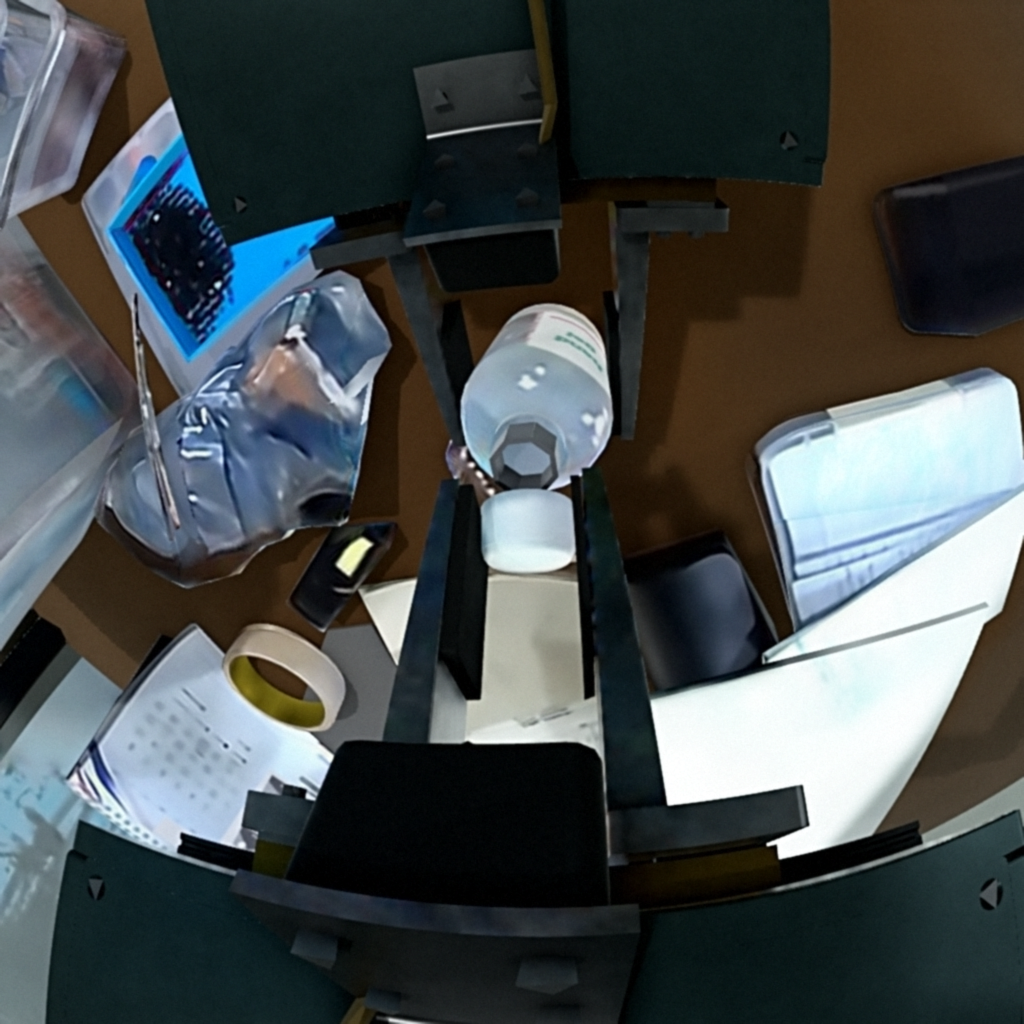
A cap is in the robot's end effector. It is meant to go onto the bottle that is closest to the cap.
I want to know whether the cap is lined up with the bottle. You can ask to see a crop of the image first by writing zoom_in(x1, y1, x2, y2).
zoom_in(430, 430, 640, 640)
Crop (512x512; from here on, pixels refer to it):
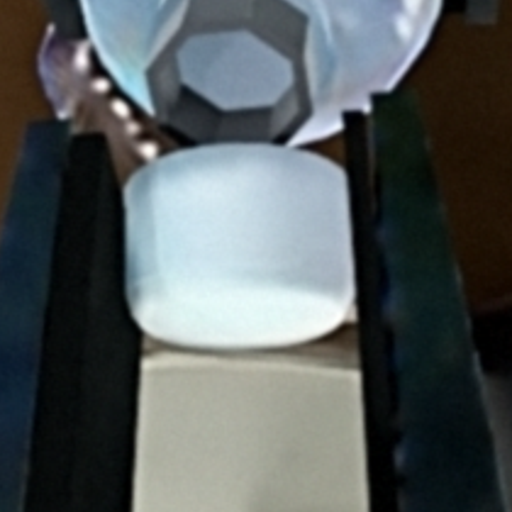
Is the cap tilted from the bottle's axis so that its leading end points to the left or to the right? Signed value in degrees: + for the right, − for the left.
-12
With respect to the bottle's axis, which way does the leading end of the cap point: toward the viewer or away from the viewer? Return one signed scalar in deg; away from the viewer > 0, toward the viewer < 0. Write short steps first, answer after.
Leading end at (237, 193)
10 mm back along its center line: (240, 290)
If it were straight, that would be at (226, 252)
The difference has a component of 45.9 px away from the viewer
At about 8.71 px/mm, that's 45.9 / 8.71 = 5.3 mm
Its rear end leans asin(5.3 / 10) = 32° that way, so its leading end points toward the viewer
Answer: -32
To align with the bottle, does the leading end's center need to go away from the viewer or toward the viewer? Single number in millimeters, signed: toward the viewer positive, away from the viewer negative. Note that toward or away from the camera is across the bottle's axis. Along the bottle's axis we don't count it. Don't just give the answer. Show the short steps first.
Leading end at (237, 193), bottle at (229, 94)
Gap along the axis ≈ 6.9 mm
Pushed straight on, it lands at (244, 157)
Its miss has a component of 58.6 px away from the viewer
Scale that way ≈ 8.63 px/mm
Offset = 58.6 / 8.63 = 6.8 mm
Answer: 6.8
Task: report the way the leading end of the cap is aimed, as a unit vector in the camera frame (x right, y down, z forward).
[-0.01, -0.92, 0.40]
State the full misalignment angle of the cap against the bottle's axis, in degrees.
34
